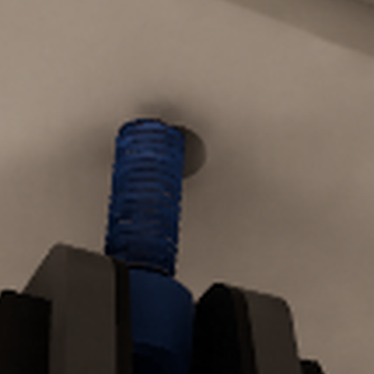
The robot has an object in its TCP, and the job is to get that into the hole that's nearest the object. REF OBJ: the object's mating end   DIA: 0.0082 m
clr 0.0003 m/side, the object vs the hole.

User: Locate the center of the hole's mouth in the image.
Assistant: [169, 154]

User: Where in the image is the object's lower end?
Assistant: [151, 135]

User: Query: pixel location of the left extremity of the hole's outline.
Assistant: [132, 154]

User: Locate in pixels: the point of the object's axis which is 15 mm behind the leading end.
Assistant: [141, 248]

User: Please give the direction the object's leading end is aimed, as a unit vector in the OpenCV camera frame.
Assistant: [0.14, -0.79, 0.60]

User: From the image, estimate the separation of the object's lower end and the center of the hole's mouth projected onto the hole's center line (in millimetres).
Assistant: 3

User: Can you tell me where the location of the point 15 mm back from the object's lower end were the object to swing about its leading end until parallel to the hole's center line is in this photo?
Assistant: [151, 224]

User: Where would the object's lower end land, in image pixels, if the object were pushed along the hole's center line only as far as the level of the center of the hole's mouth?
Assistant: [151, 118]

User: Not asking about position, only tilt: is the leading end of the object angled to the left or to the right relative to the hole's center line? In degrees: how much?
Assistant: 5° right

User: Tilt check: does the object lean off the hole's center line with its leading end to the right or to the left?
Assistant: right

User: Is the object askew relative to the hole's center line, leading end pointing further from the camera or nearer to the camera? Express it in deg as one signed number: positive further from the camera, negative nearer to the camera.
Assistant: -17

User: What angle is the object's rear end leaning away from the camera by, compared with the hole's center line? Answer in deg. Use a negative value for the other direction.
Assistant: 17

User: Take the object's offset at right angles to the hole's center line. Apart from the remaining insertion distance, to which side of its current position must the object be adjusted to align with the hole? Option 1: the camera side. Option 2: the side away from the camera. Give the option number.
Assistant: 2
